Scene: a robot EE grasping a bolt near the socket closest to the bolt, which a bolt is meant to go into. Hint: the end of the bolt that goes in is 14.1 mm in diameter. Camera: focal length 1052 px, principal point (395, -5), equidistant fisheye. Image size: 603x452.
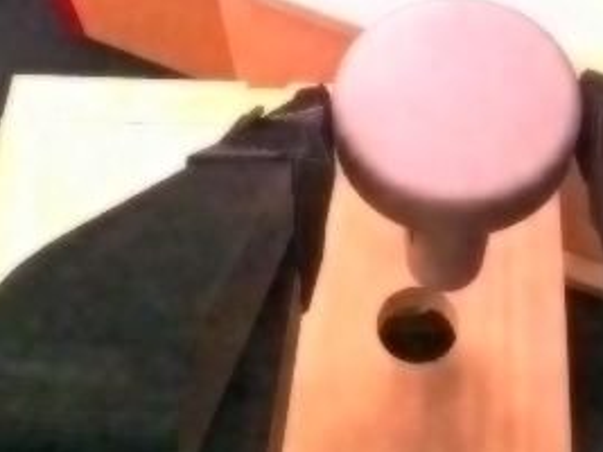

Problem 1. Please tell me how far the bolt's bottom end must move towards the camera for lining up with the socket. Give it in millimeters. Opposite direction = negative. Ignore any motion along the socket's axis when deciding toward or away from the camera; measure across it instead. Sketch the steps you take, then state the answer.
Leading end at (444, 257), socket at (417, 324)
Gap along the axis ≈ 26.2 mm
Pushed straight in, it lands at (439, 307)
Its miss has a component of 18.6 px away from the camera
Scale that way ≈ 4.68 px/mm
Offset = 18.6 / 4.68 = 4.0 mm
Answer: +4.0
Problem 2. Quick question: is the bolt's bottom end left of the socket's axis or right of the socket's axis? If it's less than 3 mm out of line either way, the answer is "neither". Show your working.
Leading end at (444, 257), socket at (417, 324)
Gap along the axis ≈ 26.2 mm
Pushed straight in, it lands at (439, 307)
Its miss has a component of 19.9 px right
Scale that way ≈ 5.03 px/mm
Offset = 19.9 / 5.03 = 4.0 mm
Answer: Right
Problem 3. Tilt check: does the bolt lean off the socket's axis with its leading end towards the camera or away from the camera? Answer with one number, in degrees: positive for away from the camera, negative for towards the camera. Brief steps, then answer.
If it were straight, the bolt would be seen about 23° from end-on
It's seen about 23° from end-on
Its back end leans 23 - 23 = 0°
Answer: 0
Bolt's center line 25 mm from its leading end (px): (449, 195)
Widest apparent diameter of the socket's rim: 83 px
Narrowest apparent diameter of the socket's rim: 76 px
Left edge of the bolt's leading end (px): (405, 255)
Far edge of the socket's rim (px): (421, 286)
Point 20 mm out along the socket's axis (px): (419, 289)
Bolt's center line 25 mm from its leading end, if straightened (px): (450, 197)
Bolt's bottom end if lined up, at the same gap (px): (420, 276)
